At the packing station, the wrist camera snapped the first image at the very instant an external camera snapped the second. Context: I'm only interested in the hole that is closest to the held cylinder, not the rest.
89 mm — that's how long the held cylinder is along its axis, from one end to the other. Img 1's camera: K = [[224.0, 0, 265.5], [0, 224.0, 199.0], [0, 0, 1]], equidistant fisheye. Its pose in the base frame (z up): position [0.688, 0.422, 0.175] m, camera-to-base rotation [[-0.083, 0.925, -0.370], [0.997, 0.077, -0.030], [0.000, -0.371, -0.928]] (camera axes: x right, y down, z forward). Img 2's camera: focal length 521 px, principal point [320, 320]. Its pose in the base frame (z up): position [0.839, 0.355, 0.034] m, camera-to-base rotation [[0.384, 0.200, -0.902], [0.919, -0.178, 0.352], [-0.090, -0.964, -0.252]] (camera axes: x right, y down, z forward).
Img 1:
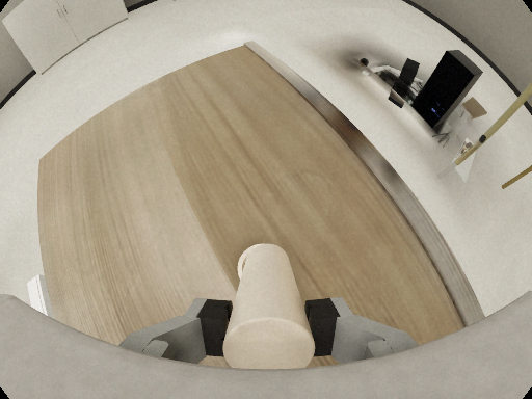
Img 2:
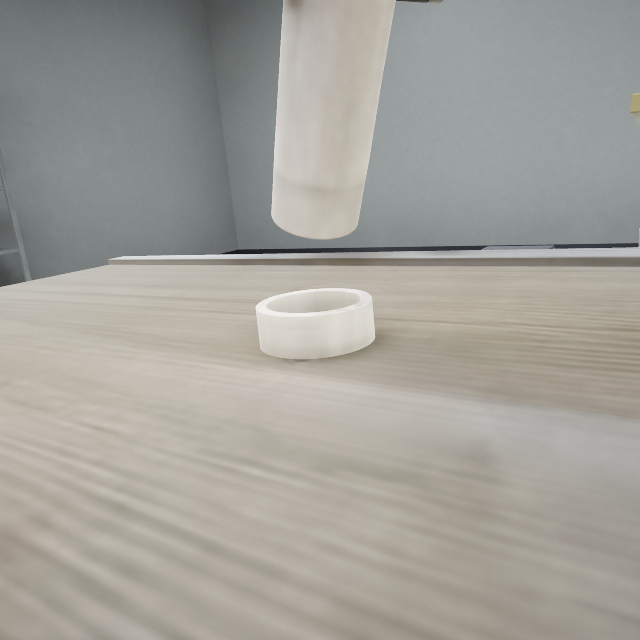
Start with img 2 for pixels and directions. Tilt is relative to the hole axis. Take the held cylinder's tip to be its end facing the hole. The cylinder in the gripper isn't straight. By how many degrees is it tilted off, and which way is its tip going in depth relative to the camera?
23°, tip away from the camera
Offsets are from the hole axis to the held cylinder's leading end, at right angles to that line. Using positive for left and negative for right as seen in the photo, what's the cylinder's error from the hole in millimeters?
-3.0 mm
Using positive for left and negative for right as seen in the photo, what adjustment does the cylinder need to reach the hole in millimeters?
+3.0 mm
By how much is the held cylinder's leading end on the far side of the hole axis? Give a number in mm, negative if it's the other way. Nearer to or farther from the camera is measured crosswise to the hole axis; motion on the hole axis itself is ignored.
2.4
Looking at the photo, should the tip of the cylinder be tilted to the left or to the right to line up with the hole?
To the right.
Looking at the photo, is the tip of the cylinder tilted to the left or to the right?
To the left.
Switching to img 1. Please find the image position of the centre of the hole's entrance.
[262, 268]
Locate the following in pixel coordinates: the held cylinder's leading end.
[267, 264]
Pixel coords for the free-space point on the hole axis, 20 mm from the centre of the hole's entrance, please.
[262, 266]
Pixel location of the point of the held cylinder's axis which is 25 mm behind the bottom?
[267, 279]
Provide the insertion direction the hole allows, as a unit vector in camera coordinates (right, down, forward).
[0.00, 0.37, 0.93]
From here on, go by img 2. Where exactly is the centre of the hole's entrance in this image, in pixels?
[313, 301]
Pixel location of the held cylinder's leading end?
[314, 218]
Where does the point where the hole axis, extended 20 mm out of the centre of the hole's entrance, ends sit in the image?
[308, 243]
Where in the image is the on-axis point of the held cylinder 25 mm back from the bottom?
[322, 144]
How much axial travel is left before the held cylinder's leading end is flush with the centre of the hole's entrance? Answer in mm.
27.6 mm
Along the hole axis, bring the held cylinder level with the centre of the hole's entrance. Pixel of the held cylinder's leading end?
[322, 299]
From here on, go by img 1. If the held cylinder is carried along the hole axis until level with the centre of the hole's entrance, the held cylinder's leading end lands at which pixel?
[267, 267]
